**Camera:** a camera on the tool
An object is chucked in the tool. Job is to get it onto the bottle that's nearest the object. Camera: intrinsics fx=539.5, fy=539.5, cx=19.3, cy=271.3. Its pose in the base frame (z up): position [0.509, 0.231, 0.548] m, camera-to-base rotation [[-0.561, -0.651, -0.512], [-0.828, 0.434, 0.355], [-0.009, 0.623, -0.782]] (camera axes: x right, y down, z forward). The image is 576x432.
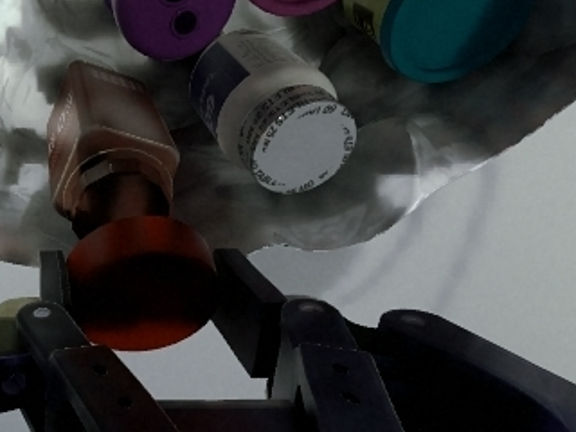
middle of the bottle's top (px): (122, 217)
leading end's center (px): (136, 271)
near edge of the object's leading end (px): (121, 217)
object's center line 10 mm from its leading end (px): (141, 295)
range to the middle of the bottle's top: 20.5 cm
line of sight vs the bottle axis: 34°
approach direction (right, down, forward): [0.01, -0.62, 0.78]
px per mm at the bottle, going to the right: 2.8
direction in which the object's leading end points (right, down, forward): [0.01, -0.69, 0.72]
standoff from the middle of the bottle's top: 42 mm

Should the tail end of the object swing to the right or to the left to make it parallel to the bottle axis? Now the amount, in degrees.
2° right

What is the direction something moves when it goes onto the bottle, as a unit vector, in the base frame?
[0.00, 0.00, -1.00]

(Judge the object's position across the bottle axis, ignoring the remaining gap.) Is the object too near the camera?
Yes

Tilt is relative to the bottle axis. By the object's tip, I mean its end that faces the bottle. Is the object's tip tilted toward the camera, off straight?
Yes.

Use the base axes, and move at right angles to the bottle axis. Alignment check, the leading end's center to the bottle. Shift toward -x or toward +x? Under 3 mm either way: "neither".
-x

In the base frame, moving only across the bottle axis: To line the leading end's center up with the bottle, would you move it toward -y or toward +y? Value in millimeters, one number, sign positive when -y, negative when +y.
-2
